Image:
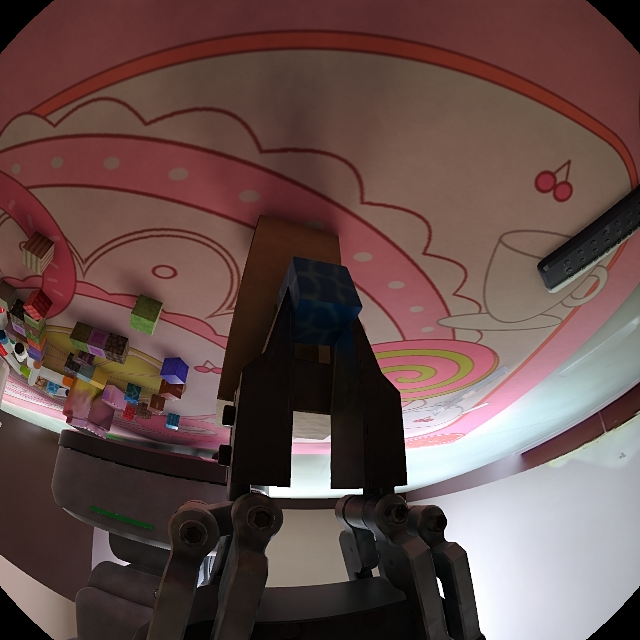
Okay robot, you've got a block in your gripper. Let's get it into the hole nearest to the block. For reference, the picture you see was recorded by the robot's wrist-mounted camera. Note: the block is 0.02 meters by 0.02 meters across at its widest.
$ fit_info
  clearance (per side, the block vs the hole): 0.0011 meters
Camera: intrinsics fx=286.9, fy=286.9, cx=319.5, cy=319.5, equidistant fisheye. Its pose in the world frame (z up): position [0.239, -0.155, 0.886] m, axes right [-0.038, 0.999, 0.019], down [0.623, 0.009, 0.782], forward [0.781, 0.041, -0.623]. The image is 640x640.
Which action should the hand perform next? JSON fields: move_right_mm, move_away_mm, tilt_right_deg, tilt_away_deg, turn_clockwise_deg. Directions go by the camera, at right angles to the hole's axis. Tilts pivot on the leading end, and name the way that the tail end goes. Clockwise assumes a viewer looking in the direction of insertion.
{"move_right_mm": 0.2, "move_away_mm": -0.1, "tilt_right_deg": 1, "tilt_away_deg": -5, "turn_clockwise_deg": 9}
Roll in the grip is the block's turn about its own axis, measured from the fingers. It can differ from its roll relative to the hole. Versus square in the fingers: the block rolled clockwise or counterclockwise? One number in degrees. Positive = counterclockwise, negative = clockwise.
8
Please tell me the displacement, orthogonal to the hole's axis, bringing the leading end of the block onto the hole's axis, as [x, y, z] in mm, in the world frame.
[0.0, 0.1, 0.2]
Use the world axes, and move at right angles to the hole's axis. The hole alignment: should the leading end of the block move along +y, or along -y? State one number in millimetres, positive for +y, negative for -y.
0.1
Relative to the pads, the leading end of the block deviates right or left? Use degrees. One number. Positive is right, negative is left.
0
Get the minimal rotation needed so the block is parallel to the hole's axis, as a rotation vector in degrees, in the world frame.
[2, 5, 1]
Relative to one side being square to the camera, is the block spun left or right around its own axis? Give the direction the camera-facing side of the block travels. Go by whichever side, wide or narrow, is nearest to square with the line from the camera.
right
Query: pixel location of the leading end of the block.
(305, 322)
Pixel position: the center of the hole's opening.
(301, 332)
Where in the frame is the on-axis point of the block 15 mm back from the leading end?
(321, 291)
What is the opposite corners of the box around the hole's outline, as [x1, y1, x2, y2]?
[268, 303, 330, 364]
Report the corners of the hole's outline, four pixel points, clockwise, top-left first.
(274, 303), (328, 315), (330, 364), (268, 353)
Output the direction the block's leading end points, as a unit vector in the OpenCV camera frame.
[-0.36, 0.65, 0.67]
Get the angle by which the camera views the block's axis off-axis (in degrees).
46
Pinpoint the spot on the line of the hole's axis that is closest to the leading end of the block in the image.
(306, 323)
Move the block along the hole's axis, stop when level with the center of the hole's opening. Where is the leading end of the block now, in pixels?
(300, 332)
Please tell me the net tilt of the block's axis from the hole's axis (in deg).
5
